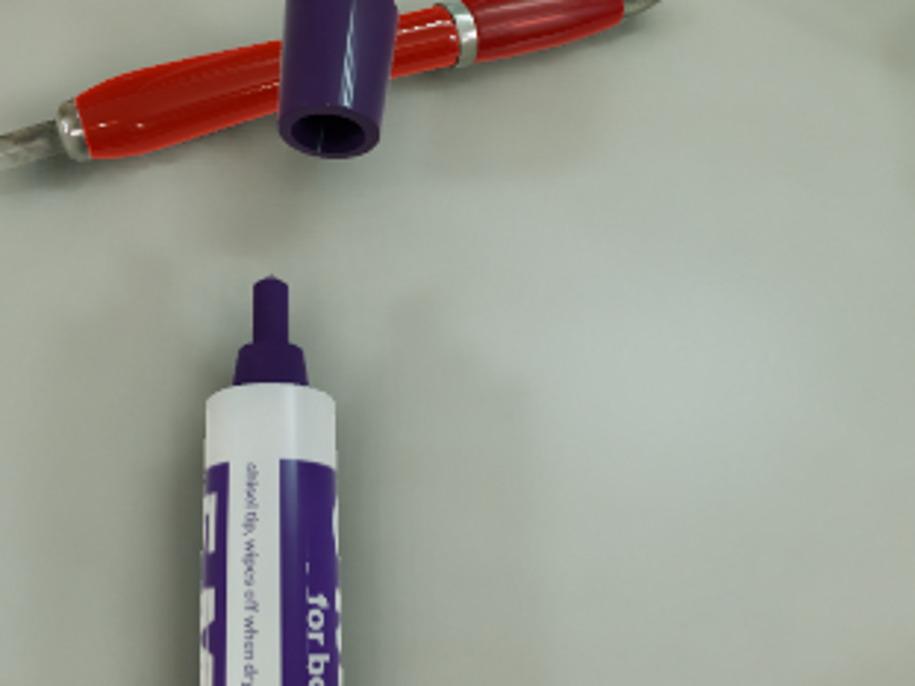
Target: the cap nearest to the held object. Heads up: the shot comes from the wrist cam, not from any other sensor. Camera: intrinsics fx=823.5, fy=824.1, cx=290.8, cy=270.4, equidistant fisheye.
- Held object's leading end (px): (270, 274)
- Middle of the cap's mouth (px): (328, 134)
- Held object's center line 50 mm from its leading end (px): (270, 639)
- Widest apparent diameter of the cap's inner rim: 75 px
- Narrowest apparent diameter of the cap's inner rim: 39 px
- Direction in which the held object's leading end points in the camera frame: [-0.01, -0.89, 0.46]
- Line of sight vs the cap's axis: 59 degrees
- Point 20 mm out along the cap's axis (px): (314, 257)
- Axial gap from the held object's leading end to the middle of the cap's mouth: 22.0 mm
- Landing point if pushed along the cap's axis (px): (288, 141)

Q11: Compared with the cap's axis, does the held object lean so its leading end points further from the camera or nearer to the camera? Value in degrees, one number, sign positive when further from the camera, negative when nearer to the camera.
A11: 6

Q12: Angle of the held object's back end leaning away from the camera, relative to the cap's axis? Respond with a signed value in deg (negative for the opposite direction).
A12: -6

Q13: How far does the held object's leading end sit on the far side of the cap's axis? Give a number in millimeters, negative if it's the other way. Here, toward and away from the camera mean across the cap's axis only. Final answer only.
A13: 3.4

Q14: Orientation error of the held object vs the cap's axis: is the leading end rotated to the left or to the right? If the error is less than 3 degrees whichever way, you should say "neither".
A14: Left
